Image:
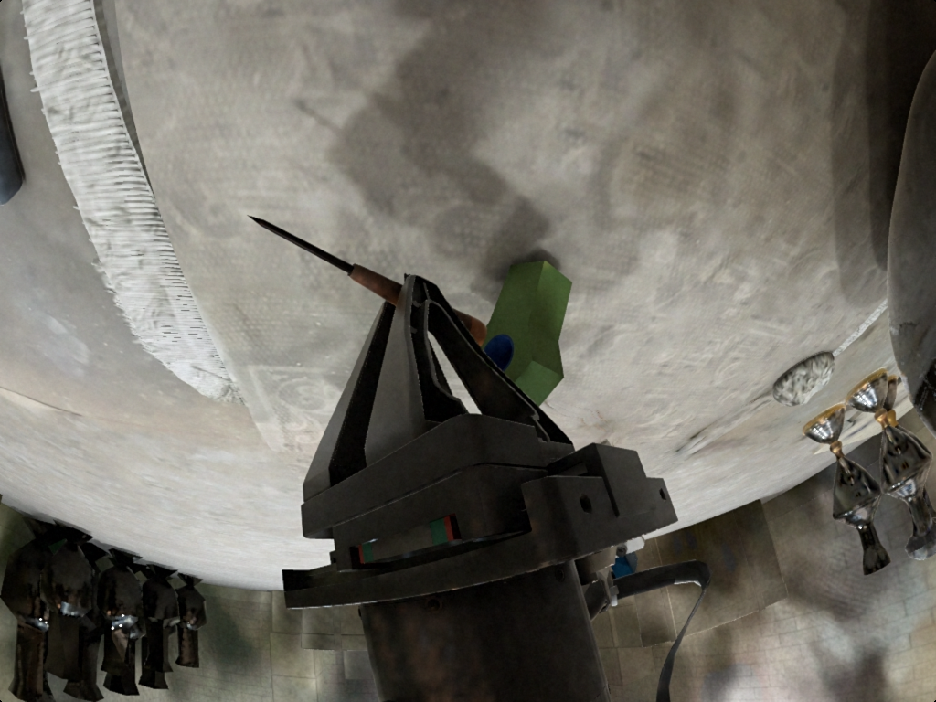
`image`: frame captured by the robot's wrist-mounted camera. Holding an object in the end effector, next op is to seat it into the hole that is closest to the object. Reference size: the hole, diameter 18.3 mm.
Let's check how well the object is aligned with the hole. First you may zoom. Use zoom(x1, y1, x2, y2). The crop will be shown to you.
zoom(430, 310, 530, 410)
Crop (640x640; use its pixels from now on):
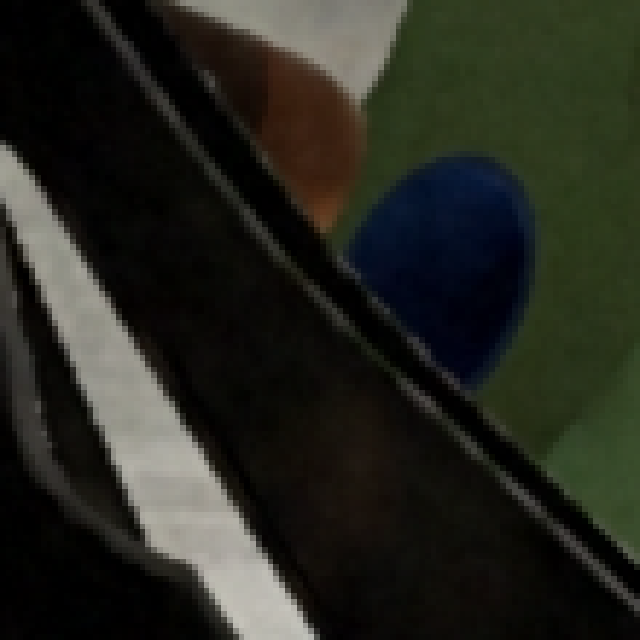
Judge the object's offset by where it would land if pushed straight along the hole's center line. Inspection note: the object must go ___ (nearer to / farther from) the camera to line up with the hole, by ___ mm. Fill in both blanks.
Farther from, 3.8 mm
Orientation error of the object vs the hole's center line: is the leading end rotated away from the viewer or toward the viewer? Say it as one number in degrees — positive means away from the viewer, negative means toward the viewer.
+3
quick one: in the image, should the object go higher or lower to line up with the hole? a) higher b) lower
b
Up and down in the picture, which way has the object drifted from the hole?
Up
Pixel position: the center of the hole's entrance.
x=426, y=291
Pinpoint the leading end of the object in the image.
x=310, y=179
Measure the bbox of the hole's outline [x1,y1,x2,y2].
[335, 171, 523, 415]
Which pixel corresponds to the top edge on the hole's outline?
x=484, y=174
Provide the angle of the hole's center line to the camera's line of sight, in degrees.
50
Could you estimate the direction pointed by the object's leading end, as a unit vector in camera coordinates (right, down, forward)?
[0.69, 0.35, 0.63]
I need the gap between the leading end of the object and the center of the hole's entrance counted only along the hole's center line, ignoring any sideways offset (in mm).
16.2
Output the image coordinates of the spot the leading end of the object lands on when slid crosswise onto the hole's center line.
x=258, y=208
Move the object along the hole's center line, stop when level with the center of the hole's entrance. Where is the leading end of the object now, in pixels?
x=478, y=265
